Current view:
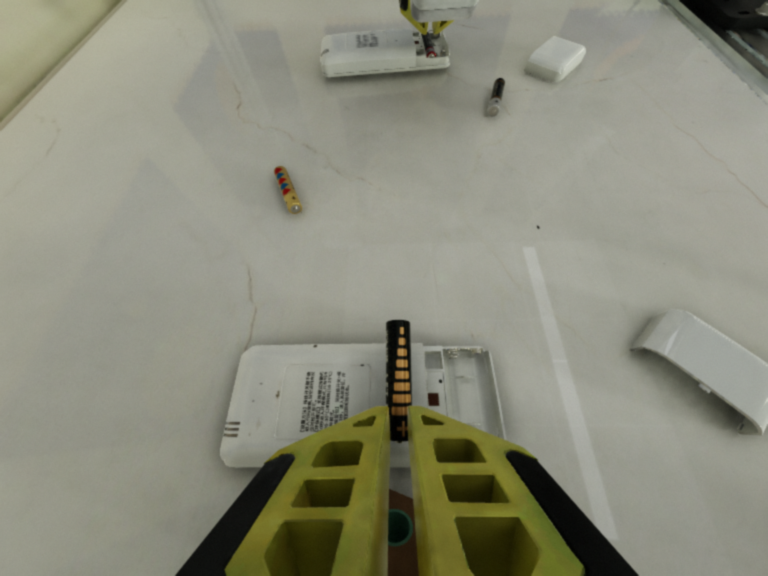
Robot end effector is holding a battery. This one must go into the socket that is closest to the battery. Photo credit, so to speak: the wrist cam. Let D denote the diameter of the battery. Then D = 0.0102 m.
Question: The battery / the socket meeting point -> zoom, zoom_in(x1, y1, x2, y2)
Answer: zoom_in(290, 276, 590, 576)
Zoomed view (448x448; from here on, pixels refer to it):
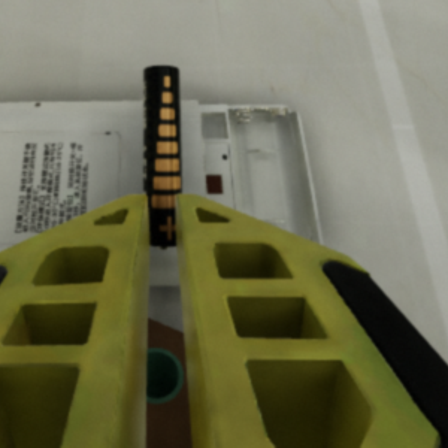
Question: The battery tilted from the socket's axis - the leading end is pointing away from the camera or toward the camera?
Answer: toward
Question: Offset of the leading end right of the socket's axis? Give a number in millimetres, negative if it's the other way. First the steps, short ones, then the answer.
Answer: Leading end at [163, 248], socket at [156, 373]
Gap along the axis ≈ 29.2 mm
Pushed straight in, it lands at [165, 354]
Its miss has a component of 9.7 px right
Scale that way ≈ 4.04 px/mm
Offset = 9.7 / 4.04 = 2.4 mm
Answer: +2.4
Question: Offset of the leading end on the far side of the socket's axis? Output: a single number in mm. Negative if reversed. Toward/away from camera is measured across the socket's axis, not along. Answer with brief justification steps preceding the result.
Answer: Leading end at [163, 248], socket at [156, 373]
Gap along the axis ≈ 29.2 mm
Pushed straight in, it lands at [165, 354]
Its miss has a component of 19.0 px away from the camera
Scale that way ≈ 3.99 px/mm
Offset = 19.0 / 3.99 = 4.8 mm
Answer: +4.8
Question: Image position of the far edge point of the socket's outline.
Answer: [155, 351]
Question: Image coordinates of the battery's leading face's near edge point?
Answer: [163, 253]
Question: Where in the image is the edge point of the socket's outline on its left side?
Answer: [133, 373]
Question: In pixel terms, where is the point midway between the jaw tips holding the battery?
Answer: [162, 203]
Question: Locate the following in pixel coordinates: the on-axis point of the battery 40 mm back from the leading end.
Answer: [161, 84]
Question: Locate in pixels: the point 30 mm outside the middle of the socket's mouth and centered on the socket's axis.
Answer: [153, 259]
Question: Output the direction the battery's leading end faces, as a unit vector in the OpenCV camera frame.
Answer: [-0.01, 0.95, -0.31]
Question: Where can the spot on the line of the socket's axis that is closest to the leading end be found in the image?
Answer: [153, 262]
